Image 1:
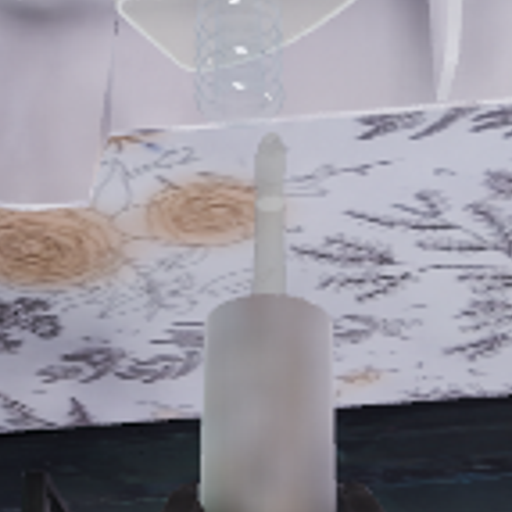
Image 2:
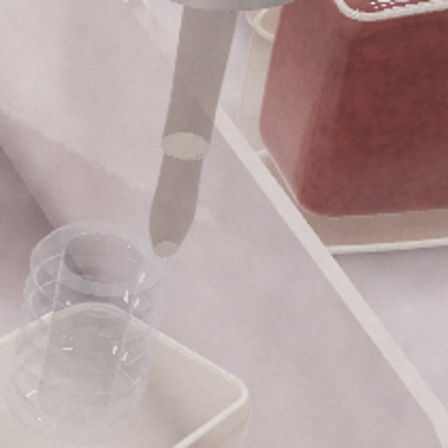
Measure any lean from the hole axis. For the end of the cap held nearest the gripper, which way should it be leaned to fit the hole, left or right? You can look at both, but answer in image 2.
right

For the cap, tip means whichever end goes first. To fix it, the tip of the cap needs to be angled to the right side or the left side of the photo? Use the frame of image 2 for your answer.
It needs to be angled to the left side.

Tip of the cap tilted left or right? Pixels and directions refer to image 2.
Right

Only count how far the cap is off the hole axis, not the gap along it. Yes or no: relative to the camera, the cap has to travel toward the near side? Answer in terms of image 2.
No

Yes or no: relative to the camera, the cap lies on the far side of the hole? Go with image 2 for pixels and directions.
No

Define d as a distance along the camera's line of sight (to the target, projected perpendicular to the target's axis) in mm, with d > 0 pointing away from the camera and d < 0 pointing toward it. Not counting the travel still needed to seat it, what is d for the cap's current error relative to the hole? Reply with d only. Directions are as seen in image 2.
-1.2

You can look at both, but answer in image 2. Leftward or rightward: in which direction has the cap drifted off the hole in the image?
Rightward

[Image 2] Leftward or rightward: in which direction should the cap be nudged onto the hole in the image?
Leftward

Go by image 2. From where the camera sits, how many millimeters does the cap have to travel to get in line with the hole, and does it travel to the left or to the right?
4.8 mm, to the left
